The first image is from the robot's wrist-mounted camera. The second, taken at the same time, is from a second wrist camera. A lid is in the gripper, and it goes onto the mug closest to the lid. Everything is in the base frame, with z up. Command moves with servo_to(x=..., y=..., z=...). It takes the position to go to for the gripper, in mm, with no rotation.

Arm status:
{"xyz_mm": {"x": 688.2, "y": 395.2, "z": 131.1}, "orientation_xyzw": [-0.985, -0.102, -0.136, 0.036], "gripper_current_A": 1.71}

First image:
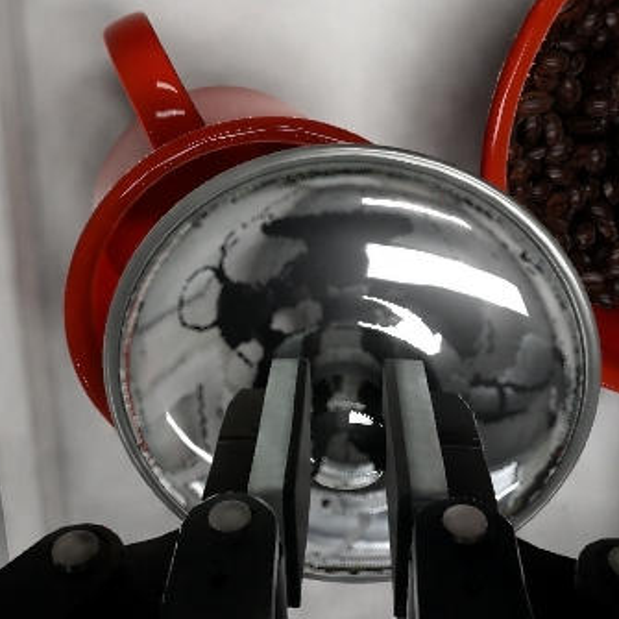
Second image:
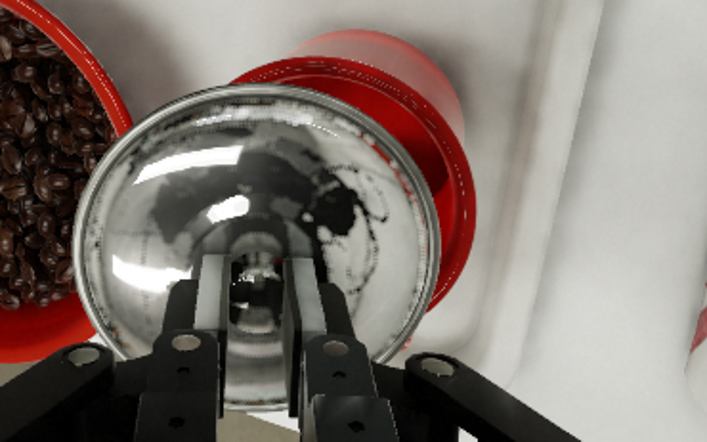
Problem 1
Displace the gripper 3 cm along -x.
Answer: servo_to(x=658.2, y=395.2, z=131.1)
